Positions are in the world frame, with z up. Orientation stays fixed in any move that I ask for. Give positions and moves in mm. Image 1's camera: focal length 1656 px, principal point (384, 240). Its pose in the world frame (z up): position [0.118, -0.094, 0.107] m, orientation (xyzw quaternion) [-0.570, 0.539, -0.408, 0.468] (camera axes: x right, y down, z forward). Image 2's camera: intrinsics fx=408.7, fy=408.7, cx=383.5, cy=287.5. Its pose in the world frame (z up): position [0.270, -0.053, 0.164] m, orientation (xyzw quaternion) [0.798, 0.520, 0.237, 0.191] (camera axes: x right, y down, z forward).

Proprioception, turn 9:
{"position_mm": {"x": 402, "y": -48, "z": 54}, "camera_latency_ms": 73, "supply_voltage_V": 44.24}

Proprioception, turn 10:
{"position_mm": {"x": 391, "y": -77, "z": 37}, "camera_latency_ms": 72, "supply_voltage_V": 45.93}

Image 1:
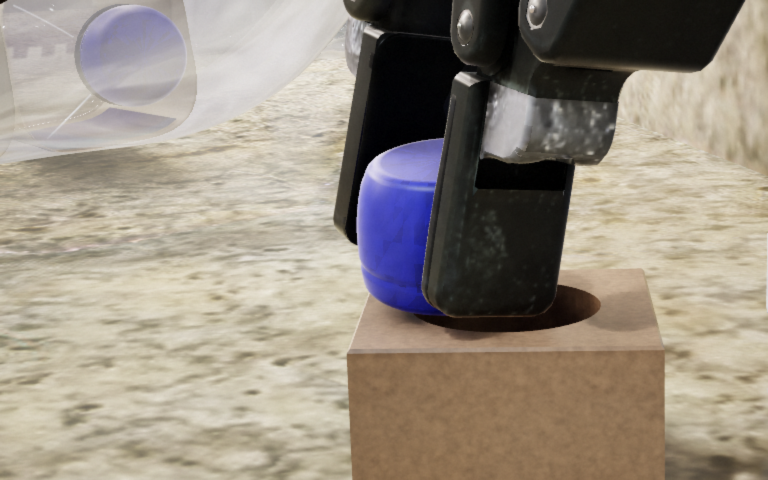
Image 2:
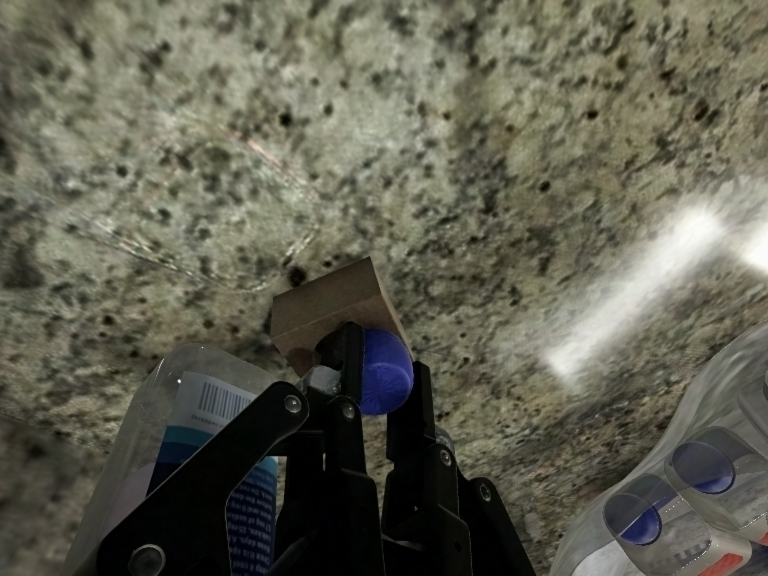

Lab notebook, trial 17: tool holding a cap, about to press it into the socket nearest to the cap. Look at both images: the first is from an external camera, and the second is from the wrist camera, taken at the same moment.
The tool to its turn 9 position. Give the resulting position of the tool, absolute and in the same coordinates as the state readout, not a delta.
{"x": 402, "y": -48, "z": 54}
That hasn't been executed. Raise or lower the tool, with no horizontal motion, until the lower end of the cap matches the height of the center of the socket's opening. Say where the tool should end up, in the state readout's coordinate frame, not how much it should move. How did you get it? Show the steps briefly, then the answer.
Now at {"x": 391, "y": -77, "z": 37}
Move by {"x": 0, "y": 0, "z": -3}
x: 391 + 0 = 391
y: -77 + 0 = -77
z: 37 - 3 = 34
Final answer: {"x": 391, "y": -77, "z": 34}
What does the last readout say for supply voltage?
45.93 V
